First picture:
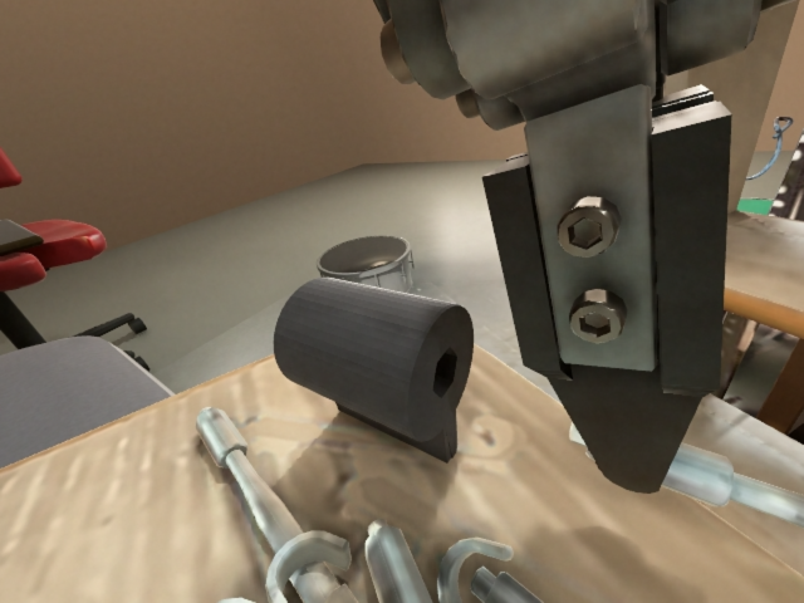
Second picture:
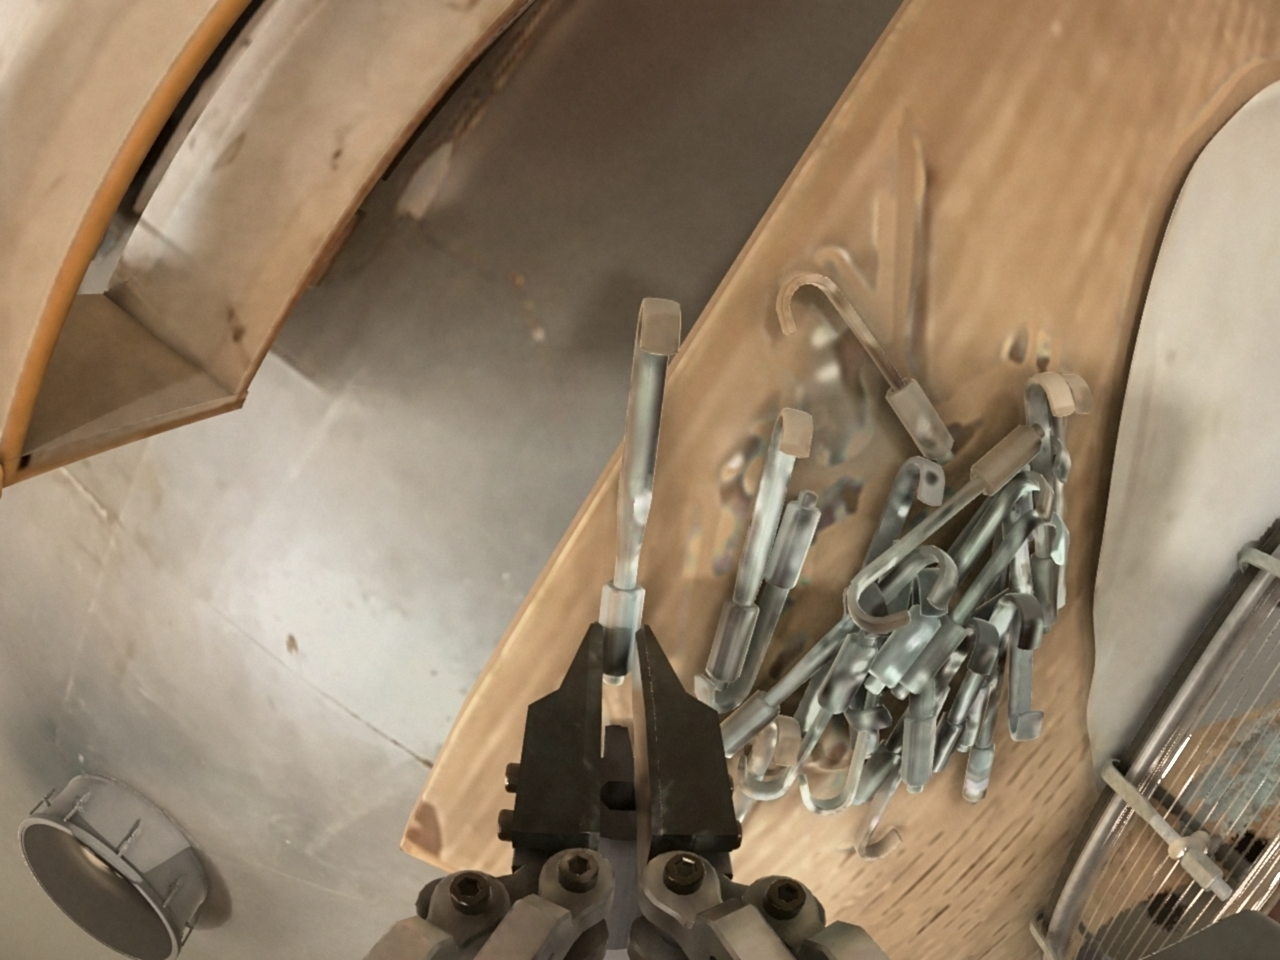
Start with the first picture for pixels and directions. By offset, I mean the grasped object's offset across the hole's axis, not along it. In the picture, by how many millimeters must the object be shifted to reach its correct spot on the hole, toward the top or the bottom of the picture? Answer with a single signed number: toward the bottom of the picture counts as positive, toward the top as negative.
-2.7 mm
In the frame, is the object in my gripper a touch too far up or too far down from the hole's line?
down
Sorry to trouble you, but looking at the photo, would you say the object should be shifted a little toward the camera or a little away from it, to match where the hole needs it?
toward
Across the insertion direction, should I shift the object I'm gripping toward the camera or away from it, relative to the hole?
I should shift it toward the camera.
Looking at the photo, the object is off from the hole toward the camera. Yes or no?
No
